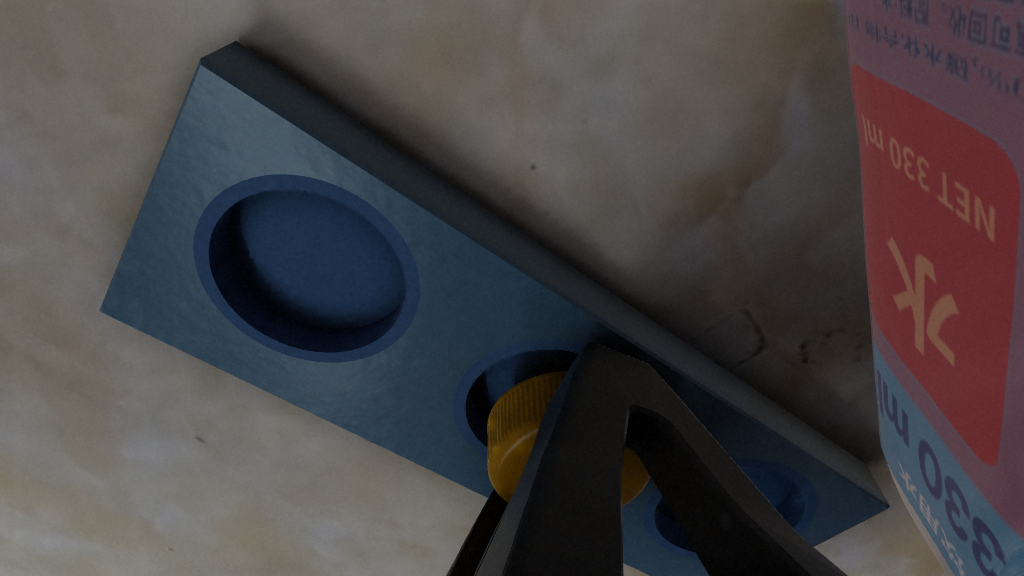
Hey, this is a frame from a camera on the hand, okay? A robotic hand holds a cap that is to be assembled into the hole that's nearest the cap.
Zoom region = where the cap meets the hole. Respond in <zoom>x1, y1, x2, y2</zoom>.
<zoom>360, 206, 730, 576</zoom>
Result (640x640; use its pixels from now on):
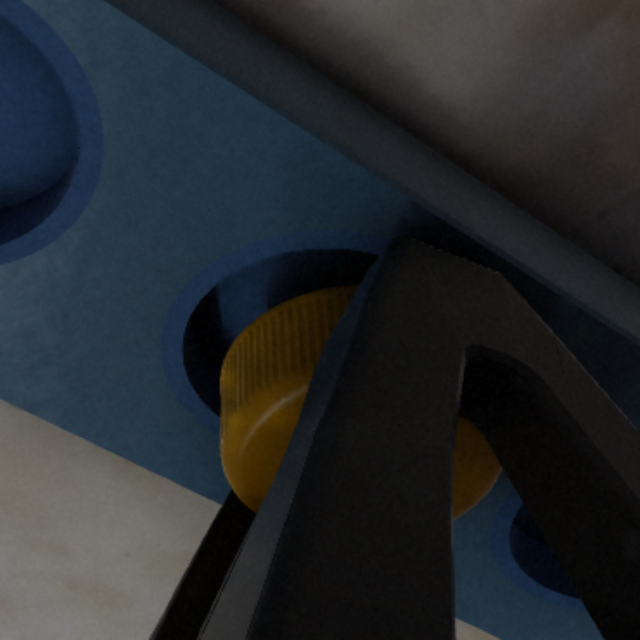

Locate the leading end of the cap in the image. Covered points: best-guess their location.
(356, 381)

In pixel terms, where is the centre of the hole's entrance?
(325, 358)

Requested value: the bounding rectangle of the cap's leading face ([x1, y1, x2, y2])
[220, 283, 493, 465]

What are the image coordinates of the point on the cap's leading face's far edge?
(358, 464)

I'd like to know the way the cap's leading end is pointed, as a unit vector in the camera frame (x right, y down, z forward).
[0.00, -0.59, 0.81]

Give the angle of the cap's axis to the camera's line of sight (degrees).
50°

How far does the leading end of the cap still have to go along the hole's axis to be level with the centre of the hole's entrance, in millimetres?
1 mm

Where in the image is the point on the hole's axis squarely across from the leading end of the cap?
(326, 366)

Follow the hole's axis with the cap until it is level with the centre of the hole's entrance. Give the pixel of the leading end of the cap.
(356, 373)

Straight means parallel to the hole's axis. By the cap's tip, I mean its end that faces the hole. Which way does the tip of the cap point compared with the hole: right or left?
Left

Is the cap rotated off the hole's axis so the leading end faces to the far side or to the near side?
Near side

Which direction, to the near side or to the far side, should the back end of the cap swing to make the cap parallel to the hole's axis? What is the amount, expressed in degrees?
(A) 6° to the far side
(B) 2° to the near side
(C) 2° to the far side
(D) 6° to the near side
B

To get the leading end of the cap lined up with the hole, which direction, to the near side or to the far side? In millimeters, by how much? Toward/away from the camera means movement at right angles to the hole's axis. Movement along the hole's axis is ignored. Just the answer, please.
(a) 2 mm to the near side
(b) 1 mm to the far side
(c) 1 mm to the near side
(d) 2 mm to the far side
a

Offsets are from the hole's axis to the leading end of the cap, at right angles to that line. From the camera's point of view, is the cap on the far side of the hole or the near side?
The far side

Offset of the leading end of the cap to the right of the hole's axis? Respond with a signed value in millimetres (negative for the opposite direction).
3

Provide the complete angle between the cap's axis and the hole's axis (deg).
3°
